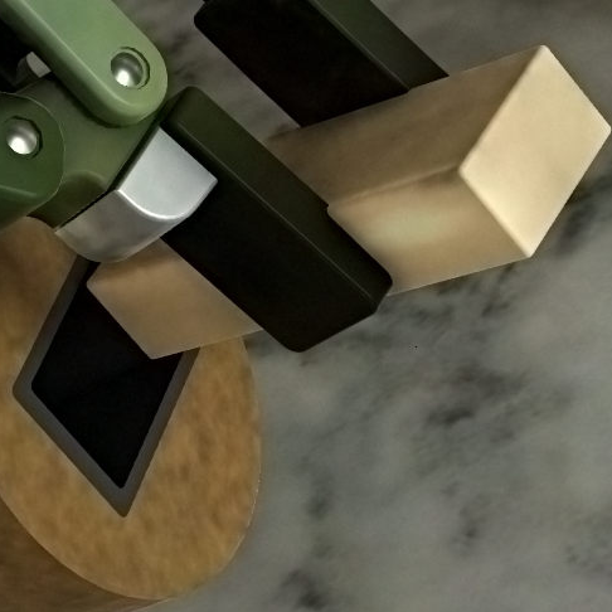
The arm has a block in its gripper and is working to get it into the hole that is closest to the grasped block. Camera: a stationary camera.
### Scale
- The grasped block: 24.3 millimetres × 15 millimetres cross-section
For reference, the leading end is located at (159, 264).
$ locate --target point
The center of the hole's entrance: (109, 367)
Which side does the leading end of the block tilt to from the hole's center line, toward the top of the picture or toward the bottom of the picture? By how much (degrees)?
4° up
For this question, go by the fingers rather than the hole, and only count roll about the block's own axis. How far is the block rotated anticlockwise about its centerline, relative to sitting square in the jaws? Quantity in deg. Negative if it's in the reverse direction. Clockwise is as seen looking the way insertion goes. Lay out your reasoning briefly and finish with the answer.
Across its leading end, its midline runs from (126, 226) to (192, 302)
Square in the fingers, that would run from (125, 227) to (193, 301)
So it's rolled about 2° clockwise
Answer: -2
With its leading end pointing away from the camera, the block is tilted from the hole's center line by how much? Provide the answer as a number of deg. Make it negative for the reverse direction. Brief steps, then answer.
If it were straight, the block would be seen about 54° from end-on
It's seen about 40° from end-on
Its rear end leans 54 - 40 = 14° nearer to the camera, so its leading end points further from the camera
Answer: 14
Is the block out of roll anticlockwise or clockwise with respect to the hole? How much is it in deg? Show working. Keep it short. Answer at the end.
Across its leading end, its midline runs from (126, 226) to (192, 302)
Matched to the hole, that would run from (125, 227) to (193, 301)
So it's rolled about 2° clockwise
Answer: 2° clockwise
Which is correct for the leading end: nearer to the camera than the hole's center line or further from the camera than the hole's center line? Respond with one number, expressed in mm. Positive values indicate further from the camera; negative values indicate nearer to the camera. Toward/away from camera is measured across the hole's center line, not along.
12.3
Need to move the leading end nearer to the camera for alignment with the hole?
Yes
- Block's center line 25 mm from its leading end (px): (272, 230)
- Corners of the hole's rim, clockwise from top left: (97, 247), (185, 348), (121, 491), (29, 387)
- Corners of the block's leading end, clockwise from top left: (168, 168), (234, 244), (150, 362), (82, 285)
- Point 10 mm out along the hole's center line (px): (163, 345)
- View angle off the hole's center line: 53°
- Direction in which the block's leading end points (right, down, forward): [-0.64, 0.18, 0.75]
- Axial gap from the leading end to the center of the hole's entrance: 5.8 mm
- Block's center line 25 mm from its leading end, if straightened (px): (296, 206)
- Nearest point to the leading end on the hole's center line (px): (140, 355)
